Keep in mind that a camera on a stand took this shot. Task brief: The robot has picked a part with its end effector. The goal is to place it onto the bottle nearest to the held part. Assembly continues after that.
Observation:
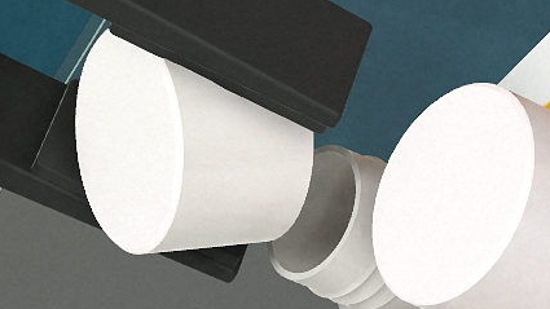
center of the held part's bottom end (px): x=258, y=128
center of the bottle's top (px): x=312, y=211
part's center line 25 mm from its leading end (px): x=132, y=138
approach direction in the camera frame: [0.73, 0.33, 0.59]
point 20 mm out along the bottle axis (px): x=228, y=175
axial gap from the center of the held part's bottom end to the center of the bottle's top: 18.5 mm
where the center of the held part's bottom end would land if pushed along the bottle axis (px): x=335, y=162
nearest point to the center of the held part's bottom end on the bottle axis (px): x=234, y=178
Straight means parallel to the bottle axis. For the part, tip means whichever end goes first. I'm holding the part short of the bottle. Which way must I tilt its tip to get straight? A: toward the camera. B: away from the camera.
B
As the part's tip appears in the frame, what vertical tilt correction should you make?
Tip tilted down
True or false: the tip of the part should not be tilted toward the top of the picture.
True
